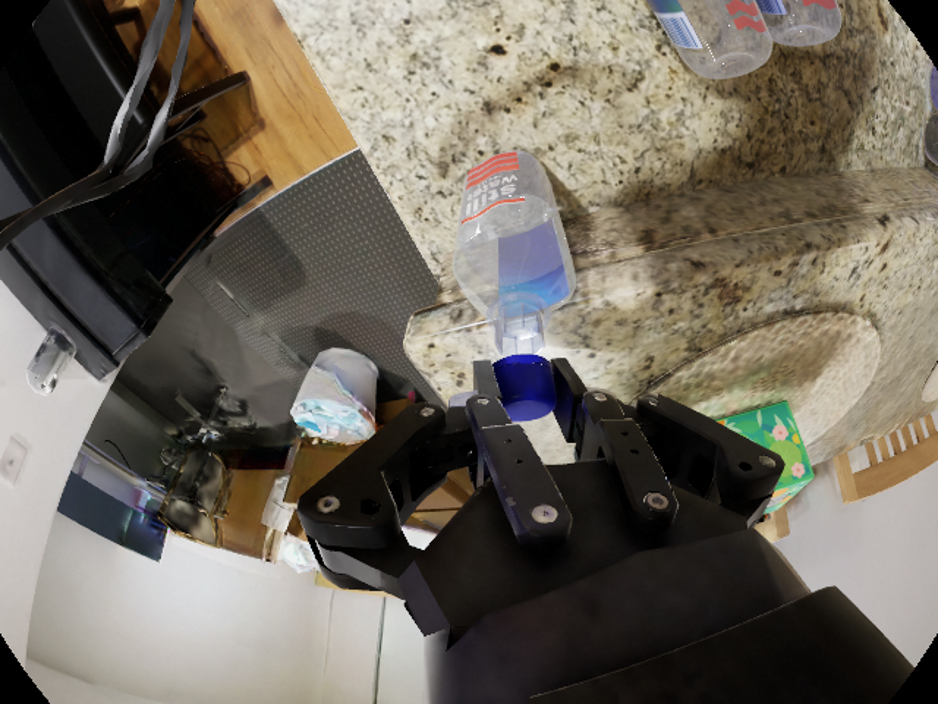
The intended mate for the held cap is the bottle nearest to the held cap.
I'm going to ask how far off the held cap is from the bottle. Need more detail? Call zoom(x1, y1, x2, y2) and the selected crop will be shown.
zoom(430, 300, 580, 450)
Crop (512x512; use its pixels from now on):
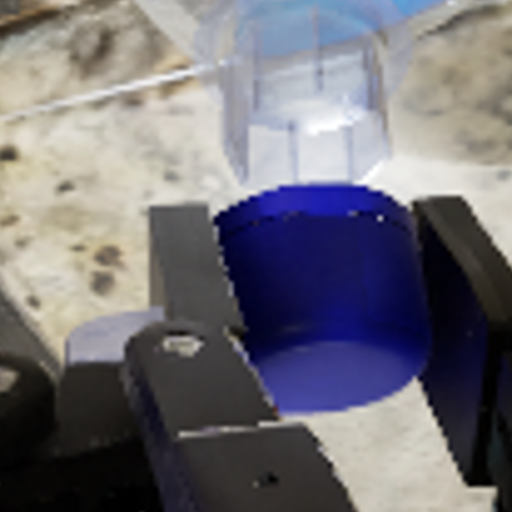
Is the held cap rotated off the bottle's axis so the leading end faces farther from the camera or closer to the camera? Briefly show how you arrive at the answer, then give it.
If it were straight, the held cap would be seen about 52° from end-on
It's seen about 62° from end-on
Its back end leans 62 - 52 = 10° farther from the camera, so its leading end points closer to the camera
So: closer
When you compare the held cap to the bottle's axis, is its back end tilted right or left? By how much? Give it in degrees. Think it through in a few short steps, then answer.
Leading end at [306, 238]
20 mm back along its center line: [321, 377]
If it were straight, that would be at [311, 366]
The difference has a component of 9.9 px right
At about 7.97 px/mm, that's 9.9 / 7.97 = 1.2 mm
Its back end leans asin(1.2 / 20) = 3° that way, so its leading end points left
So: right, 3°
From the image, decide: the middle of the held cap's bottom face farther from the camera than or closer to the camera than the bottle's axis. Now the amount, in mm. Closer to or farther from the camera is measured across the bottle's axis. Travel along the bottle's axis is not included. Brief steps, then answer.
Leading end at [306, 238], bottle at [307, 151]
Gap along the axis ≈ 12.7 mm
Pushed straight on, it lands at [303, 165]
Its miss has a component of 13.7 px farther from the camera
Scale that way ≈ 4.79 px/mm
Offset = 13.7 / 4.79 = 2.9 mm
So: farther, 2.9 mm
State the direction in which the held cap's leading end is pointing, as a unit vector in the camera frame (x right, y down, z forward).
[-0.03, -0.85, 0.52]
